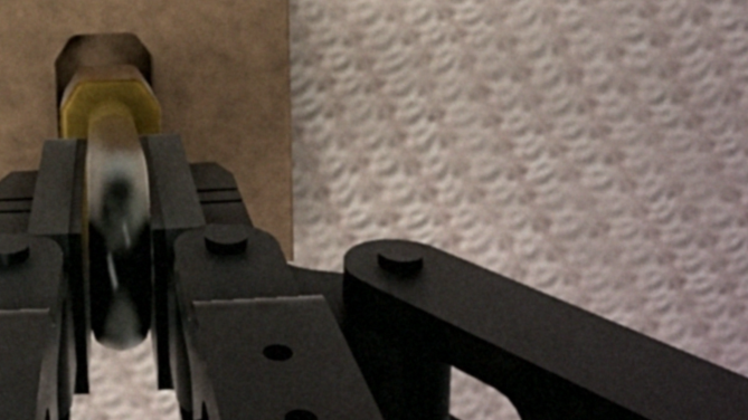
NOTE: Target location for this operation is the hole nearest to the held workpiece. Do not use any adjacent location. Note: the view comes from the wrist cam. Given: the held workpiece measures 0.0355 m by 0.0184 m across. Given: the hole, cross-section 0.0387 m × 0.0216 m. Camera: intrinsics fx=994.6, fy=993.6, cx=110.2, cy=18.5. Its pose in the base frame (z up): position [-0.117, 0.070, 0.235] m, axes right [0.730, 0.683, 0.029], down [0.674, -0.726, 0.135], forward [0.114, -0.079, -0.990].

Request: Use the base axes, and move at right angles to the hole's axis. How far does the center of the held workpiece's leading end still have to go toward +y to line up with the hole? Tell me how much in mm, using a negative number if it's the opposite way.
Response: 3.1

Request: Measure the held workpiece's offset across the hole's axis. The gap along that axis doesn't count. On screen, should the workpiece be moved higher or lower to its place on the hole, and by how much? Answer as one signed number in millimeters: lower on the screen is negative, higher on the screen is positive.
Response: +4.6 mm

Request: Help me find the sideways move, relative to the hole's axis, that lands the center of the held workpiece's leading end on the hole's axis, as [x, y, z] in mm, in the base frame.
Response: [-3.4, 3.1, 0.0]

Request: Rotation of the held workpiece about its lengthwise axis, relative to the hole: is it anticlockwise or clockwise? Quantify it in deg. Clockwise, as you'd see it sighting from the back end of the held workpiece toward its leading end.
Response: clockwise, 1 deg

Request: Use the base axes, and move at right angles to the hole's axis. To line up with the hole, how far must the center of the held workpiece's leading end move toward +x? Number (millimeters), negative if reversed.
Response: -3.4

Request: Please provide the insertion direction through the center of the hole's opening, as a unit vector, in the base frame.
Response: [0.00, 0.00, -1.00]

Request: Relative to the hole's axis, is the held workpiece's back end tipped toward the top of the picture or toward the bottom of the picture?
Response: up

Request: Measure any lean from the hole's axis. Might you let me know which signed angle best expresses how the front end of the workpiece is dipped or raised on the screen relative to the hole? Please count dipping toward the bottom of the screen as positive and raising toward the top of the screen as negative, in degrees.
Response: +5°

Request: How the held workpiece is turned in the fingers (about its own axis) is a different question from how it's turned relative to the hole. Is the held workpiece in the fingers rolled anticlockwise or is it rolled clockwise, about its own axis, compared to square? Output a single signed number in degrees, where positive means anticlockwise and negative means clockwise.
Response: -1
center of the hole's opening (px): (106,120)
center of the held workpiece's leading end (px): (109,147)
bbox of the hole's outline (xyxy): [54, 32, 158, 206]
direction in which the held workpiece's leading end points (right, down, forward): [-0.02, -0.04, 1.00]

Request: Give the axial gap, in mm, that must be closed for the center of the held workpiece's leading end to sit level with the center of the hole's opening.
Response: Unclear when looking along the axis: roughly 0 to 13 mm. A look from the side would settle it.
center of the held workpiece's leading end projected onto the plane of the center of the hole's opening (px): (108,141)
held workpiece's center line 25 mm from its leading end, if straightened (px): (112,182)
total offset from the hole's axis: 4.6 mm
